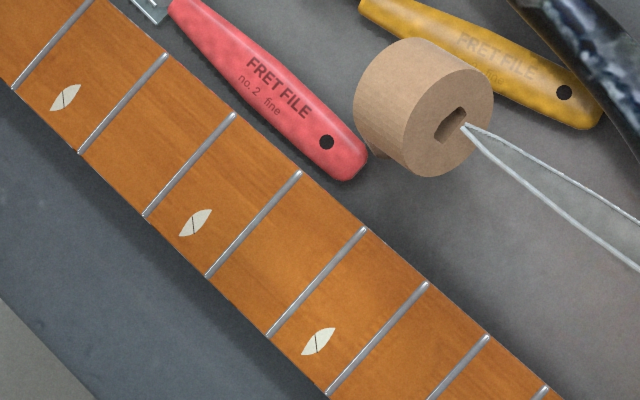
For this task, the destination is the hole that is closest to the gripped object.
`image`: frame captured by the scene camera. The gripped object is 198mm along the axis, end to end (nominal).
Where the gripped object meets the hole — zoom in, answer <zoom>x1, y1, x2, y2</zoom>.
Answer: <zoom>370, 70, 540, 240</zoom>
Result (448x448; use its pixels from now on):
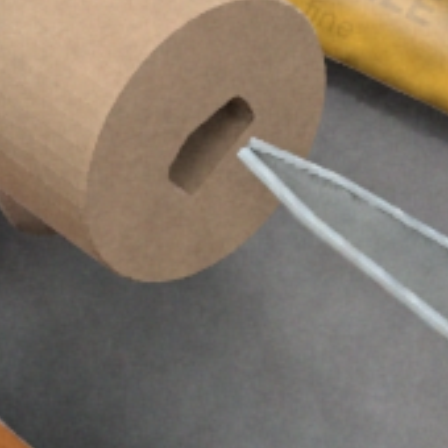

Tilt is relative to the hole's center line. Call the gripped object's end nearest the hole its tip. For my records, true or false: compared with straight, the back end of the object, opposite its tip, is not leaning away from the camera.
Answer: False

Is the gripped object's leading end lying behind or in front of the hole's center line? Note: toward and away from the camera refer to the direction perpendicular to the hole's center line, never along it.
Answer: in front

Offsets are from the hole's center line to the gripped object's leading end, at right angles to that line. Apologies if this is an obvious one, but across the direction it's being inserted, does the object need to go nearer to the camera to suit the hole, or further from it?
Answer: further

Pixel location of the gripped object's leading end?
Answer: (245, 147)

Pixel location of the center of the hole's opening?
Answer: (208, 143)

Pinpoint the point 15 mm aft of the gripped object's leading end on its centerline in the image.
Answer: (350, 219)

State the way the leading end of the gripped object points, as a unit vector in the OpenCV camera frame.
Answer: [-0.61, -0.52, 0.59]

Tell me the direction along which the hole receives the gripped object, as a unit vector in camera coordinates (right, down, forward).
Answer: [-0.57, -0.48, 0.66]

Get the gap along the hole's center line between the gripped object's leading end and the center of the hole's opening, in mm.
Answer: 8.7

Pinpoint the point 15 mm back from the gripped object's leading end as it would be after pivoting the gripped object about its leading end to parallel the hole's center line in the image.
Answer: (346, 213)

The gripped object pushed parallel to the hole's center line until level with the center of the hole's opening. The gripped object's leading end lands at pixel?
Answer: (190, 112)
